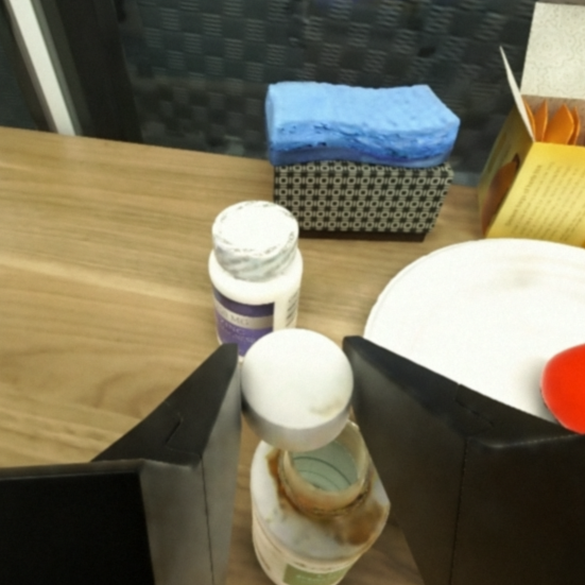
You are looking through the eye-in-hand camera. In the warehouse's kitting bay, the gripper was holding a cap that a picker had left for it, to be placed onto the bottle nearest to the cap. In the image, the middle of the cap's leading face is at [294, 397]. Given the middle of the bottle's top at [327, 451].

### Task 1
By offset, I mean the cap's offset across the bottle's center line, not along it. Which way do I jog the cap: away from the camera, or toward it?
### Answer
toward
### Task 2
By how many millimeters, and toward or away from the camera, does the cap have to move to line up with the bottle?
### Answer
3 mm toward the camera.
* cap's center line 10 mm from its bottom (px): [295, 374]
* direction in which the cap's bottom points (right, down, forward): [0.05, 0.75, 0.67]
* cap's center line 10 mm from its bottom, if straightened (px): [297, 377]
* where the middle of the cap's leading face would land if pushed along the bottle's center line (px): [290, 427]
